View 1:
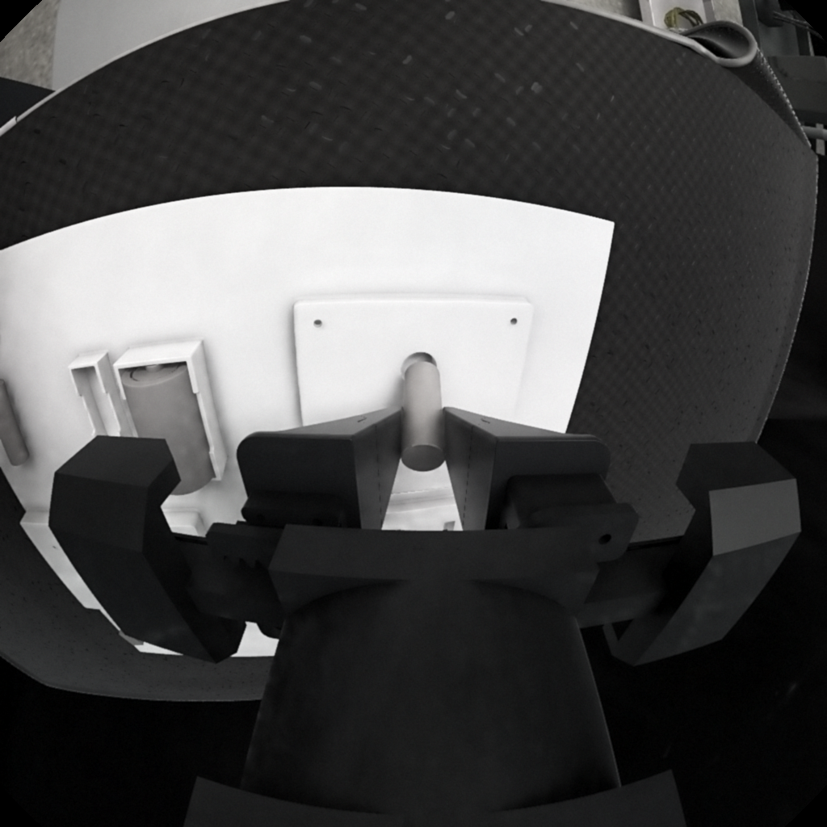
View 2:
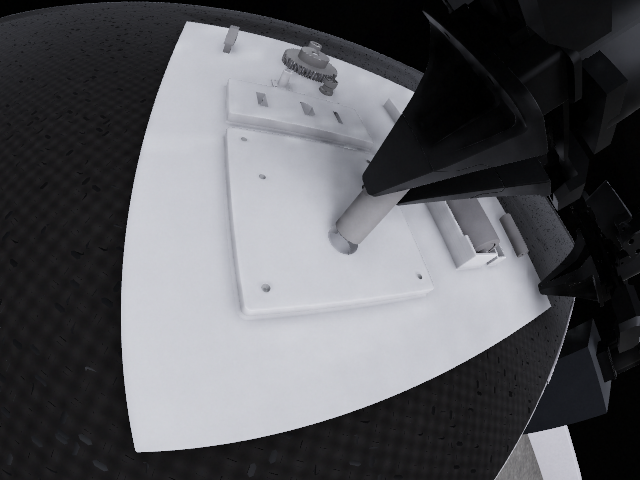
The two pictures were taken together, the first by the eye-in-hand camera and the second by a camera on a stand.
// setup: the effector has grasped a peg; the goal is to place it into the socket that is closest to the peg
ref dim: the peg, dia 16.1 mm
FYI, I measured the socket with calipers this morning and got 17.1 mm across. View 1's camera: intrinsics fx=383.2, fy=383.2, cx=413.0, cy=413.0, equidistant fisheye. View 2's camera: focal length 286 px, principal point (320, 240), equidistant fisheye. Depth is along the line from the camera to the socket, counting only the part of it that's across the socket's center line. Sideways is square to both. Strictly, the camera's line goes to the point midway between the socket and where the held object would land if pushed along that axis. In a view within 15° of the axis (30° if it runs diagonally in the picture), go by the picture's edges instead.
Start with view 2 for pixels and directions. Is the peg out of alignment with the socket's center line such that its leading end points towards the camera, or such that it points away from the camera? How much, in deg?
towards, 17°
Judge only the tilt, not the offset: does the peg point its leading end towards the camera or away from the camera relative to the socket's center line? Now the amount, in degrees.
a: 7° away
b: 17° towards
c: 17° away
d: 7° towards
b
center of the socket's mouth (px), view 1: (418, 369)
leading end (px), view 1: (422, 375)
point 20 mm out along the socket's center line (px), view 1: (430, 389)
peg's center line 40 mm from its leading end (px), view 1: (423, 440)
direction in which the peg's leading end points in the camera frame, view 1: [0.01, -0.68, 0.73]
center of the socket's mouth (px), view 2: (343, 239)
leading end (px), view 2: (348, 232)
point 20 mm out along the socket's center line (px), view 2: (364, 216)
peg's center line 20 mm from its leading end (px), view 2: (373, 203)
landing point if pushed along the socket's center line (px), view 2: (342, 238)
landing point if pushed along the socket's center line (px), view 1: (419, 370)
